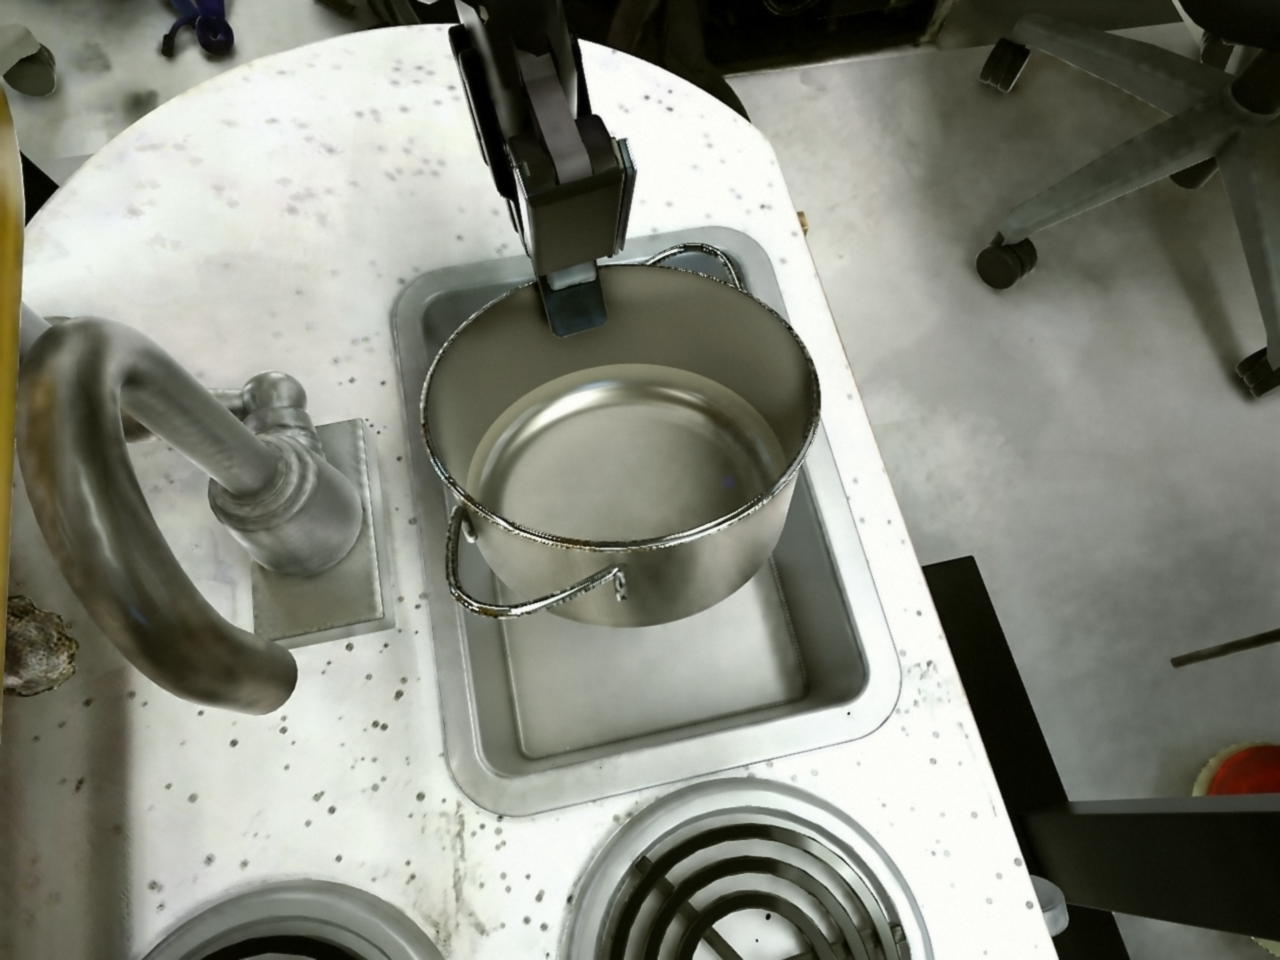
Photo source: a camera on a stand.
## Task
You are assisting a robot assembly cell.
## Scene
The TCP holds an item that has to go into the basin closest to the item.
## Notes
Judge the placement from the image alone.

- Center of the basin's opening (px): x=625, y=480
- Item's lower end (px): x=628, y=501
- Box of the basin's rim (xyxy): [414, 245, 875, 785]
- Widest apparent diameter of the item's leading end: 275 px
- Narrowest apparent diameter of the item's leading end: 218 px
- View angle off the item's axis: 38 degrees
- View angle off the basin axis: 22 degrees
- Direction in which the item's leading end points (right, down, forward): [0.04, 0.63, 0.78]
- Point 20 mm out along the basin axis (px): x=626, y=463
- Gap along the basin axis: 46.1 mm
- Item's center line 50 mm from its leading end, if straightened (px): x=631, y=448
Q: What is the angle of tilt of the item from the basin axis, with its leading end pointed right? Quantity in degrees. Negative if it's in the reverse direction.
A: 5
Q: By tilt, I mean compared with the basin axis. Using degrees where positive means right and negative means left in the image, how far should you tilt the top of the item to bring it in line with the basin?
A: 5°
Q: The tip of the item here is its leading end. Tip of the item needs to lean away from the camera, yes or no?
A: Yes
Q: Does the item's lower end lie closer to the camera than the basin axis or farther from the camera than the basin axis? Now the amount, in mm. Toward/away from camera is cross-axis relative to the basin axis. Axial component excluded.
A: Closer, 26.7 mm
